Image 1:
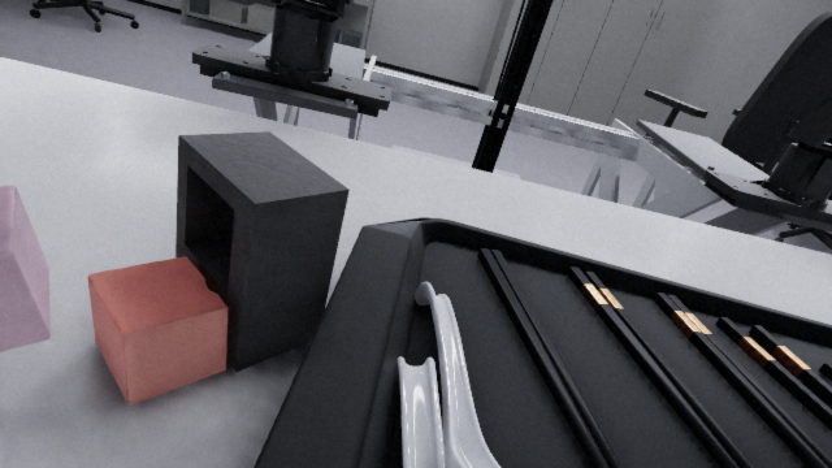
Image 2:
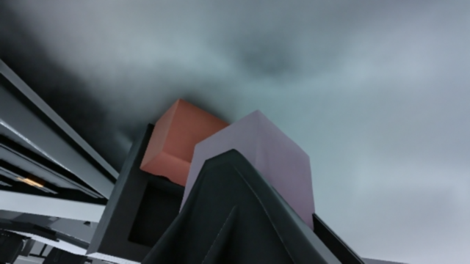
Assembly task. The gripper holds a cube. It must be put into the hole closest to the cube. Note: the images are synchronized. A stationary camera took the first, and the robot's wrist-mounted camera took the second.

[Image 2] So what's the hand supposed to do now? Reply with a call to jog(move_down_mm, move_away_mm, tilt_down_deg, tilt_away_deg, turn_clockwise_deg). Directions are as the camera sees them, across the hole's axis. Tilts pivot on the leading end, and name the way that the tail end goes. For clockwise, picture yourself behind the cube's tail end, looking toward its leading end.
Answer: jog(0.3, 0.4, 0, -16, -3)
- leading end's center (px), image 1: [33, 260]
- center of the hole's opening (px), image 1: [207, 228]
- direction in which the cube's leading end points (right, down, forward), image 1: [0.85, -0.21, 0.48]
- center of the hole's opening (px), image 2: [171, 216]
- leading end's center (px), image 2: [218, 197]
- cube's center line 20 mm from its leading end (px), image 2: [256, 183]
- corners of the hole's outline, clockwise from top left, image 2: [150, 174], [207, 196], [192, 258], [126, 240]
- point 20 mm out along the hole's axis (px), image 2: [186, 210]
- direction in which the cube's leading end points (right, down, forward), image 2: [-0.73, 0.40, 0.55]
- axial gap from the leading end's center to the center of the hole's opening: 5.26 cm
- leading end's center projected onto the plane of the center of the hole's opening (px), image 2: [170, 215]
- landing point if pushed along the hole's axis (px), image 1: [207, 229]
